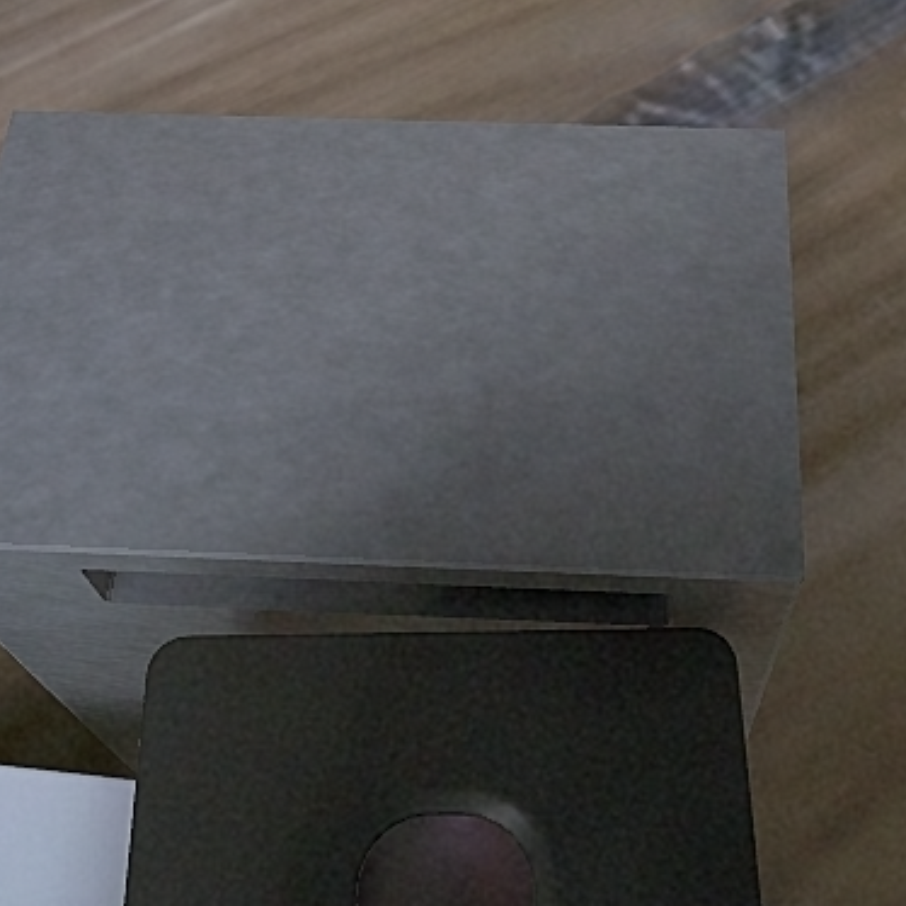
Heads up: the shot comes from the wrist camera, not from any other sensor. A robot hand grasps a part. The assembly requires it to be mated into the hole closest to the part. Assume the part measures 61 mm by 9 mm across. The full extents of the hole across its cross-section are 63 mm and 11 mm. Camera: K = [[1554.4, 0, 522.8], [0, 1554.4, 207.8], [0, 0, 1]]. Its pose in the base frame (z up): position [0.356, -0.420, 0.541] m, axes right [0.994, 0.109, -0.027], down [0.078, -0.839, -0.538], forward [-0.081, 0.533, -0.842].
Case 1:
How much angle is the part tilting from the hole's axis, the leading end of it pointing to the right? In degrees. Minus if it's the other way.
-5

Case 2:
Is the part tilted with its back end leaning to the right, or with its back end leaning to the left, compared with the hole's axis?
right

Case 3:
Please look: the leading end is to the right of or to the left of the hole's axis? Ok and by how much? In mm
right, 7.4 mm

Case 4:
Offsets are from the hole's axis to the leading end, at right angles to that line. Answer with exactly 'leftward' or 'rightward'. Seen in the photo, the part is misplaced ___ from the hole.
rightward

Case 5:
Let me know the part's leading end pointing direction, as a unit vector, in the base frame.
[-0.14, 0.99, 0.02]

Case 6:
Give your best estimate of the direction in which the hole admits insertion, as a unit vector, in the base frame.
[-0.06, 1.00, 0.00]

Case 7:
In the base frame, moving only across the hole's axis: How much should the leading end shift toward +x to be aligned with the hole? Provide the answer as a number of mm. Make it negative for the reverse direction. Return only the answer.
-7.4

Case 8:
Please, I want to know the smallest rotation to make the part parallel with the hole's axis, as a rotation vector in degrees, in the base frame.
[-1, 0, -5]

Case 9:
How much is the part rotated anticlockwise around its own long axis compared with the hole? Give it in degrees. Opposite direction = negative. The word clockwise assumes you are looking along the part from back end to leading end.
-4
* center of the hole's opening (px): (379, 598)
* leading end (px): (444, 641)
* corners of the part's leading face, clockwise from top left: (157, 634), (726, 625), (714, 648), (170, 658)
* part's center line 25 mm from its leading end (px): (445, 896)
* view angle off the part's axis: 74°
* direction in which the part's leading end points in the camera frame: [-0.03, -0.85, 0.52]
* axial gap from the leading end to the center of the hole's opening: 4.2 mm
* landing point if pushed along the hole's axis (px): (447, 602)
